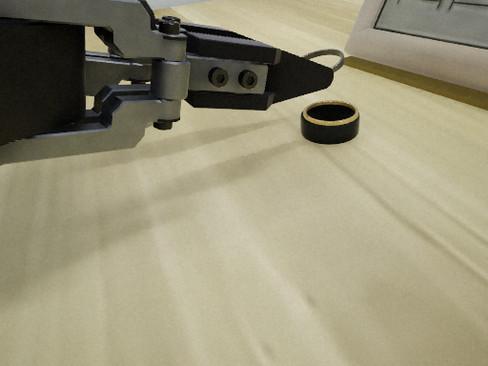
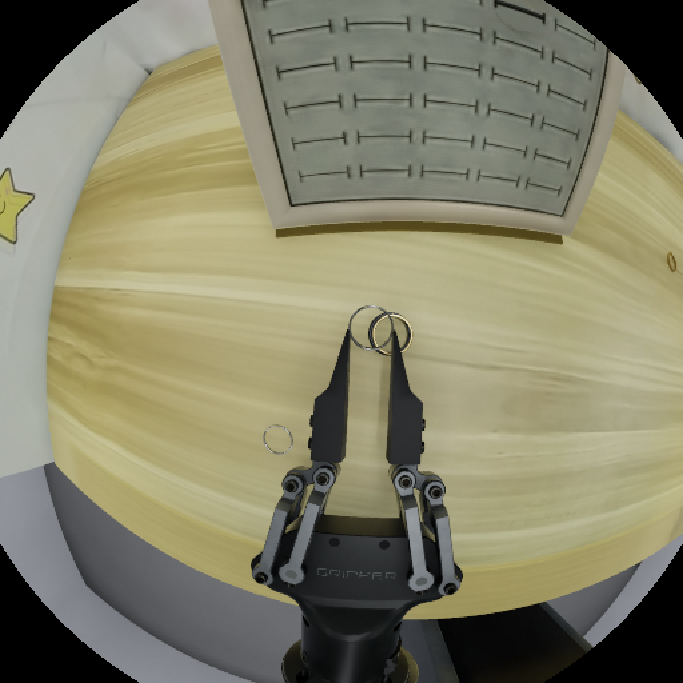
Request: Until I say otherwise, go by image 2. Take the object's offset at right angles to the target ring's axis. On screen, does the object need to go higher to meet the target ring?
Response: No
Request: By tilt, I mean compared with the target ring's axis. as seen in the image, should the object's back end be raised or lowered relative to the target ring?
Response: it should be raised.
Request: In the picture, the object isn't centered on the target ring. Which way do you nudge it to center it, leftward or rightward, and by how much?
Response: Rightward, 12 mm
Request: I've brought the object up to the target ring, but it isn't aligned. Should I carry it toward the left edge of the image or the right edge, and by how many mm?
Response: The right edge, 12 mm
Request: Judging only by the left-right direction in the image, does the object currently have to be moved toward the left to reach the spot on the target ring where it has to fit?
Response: No
